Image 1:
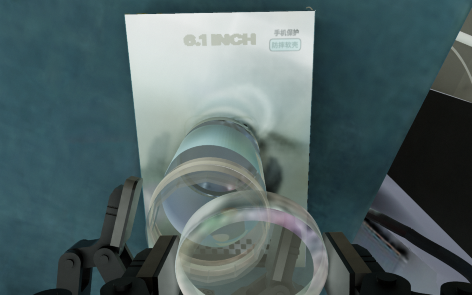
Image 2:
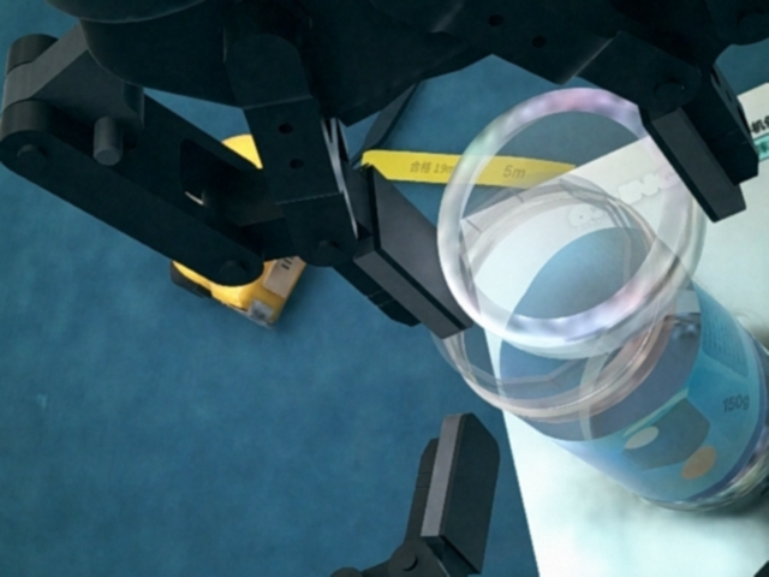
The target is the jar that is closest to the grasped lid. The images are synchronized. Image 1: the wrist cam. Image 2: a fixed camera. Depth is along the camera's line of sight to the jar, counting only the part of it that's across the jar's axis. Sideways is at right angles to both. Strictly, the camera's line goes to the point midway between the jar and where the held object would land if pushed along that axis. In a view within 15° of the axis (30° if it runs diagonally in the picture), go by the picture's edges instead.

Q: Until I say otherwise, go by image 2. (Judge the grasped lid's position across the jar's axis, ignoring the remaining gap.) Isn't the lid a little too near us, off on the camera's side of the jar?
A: Yes
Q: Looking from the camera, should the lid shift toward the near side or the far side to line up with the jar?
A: Far side
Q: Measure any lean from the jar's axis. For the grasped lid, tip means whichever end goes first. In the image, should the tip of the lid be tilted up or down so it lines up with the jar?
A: down
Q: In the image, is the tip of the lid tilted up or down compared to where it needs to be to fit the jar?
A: up
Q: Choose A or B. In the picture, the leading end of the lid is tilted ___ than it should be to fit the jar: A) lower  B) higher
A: B
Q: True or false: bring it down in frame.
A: True
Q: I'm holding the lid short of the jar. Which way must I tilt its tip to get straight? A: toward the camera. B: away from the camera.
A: A
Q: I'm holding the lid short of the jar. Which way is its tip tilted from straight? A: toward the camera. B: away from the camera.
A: B
